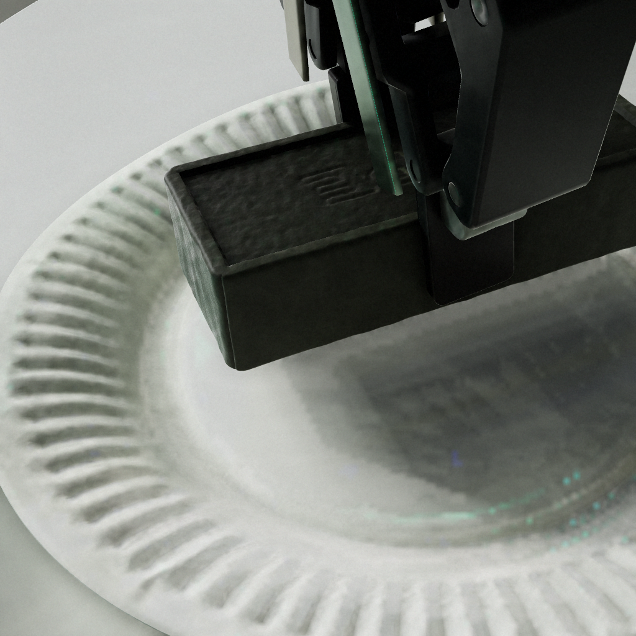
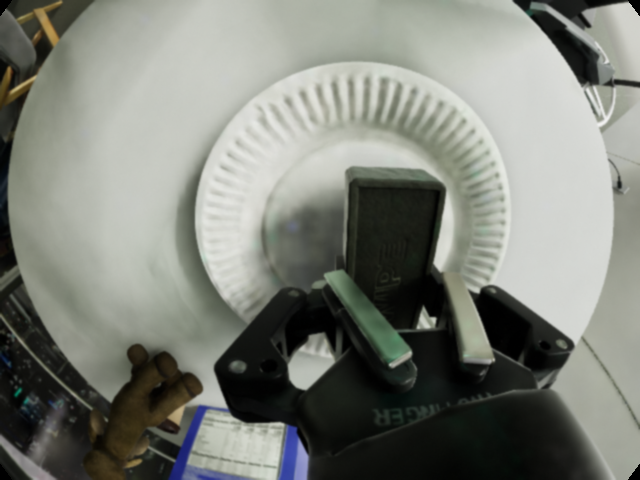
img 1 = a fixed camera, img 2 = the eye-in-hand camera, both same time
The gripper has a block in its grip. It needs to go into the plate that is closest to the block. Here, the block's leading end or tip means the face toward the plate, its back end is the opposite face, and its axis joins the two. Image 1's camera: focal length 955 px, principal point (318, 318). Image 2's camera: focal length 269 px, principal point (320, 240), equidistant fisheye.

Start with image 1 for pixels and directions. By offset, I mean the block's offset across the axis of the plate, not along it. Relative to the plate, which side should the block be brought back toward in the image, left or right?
Left

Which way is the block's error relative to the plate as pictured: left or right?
Right

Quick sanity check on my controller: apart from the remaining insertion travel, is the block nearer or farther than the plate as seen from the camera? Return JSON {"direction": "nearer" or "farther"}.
{"direction": "farther"}
